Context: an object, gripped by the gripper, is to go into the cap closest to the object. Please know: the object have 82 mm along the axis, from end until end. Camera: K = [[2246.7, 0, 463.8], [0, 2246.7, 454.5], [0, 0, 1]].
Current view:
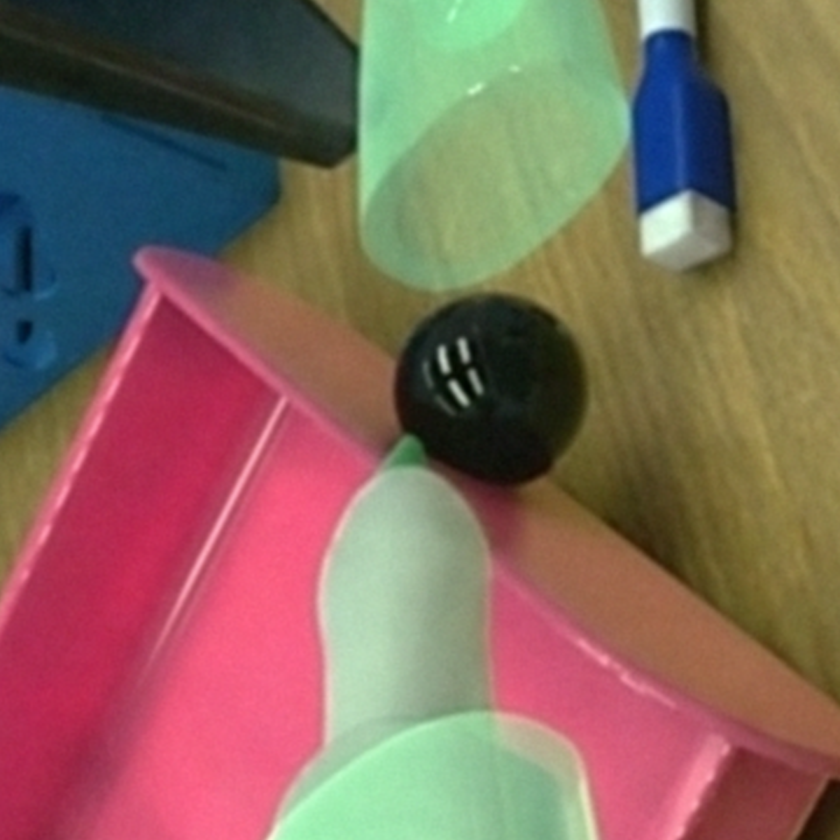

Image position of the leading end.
(397, 450)
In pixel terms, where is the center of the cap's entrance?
(493, 182)
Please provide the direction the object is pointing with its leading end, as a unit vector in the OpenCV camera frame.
[-0.05, -0.71, 0.70]
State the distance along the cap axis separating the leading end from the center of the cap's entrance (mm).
21.3 mm
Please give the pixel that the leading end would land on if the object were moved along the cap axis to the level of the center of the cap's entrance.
(383, 262)
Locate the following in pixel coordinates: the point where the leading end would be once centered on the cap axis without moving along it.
(518, 368)
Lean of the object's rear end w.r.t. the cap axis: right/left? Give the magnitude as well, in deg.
left, 1°
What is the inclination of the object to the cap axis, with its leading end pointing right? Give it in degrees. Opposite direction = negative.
1
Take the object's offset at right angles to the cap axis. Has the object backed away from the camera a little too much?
Yes
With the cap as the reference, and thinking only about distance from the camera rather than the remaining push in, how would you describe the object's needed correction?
Closer to the camera
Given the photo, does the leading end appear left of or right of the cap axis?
left
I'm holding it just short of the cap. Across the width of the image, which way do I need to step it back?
To the right.
